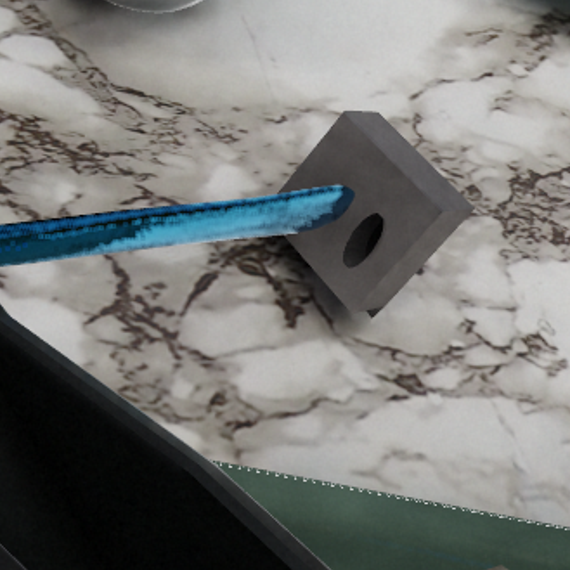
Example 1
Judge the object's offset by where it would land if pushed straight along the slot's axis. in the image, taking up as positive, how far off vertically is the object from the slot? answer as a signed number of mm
+8.2 mm

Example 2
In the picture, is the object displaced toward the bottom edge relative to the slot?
No

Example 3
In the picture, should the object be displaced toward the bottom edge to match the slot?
Yes

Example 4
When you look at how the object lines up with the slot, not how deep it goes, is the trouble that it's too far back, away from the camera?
No

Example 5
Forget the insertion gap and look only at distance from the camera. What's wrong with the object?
Too close to the camera.

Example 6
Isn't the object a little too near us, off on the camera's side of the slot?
Yes
